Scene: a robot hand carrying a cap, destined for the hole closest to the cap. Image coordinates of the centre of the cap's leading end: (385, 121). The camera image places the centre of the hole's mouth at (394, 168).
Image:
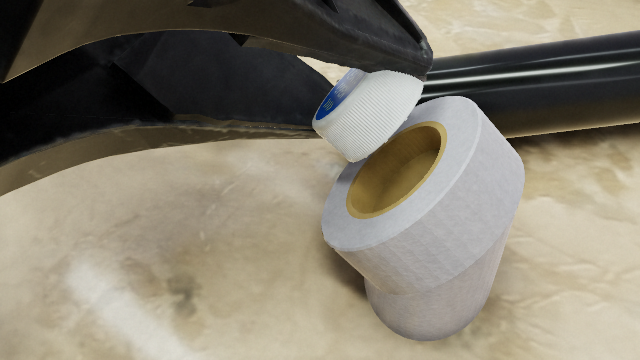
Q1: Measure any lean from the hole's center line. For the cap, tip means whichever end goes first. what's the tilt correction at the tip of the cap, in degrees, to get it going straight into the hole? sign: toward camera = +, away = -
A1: -7.1°
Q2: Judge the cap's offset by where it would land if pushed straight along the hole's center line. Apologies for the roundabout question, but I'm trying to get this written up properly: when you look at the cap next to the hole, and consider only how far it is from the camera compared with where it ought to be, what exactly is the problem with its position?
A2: It's too far from the camera
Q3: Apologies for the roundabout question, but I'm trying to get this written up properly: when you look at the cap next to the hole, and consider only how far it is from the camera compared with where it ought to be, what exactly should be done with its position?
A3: Move it closer to the camera
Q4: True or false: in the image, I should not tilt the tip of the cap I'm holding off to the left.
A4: False
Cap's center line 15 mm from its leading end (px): (346, 86)
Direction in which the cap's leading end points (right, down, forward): [0.74, 0.62, 0.25]
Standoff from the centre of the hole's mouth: 8.2 mm
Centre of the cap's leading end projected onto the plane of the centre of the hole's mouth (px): (403, 140)
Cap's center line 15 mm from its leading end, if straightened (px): (350, 84)
